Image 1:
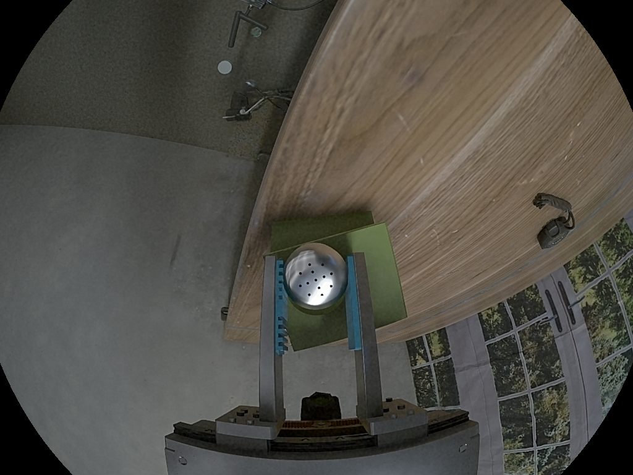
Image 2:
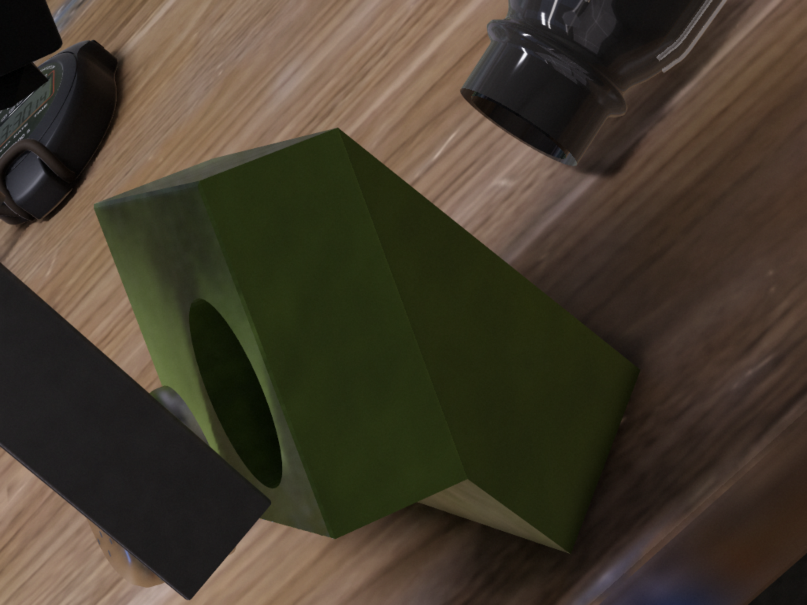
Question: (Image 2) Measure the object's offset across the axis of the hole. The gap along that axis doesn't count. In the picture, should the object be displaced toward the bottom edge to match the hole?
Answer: No
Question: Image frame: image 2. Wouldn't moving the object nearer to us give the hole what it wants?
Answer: Yes
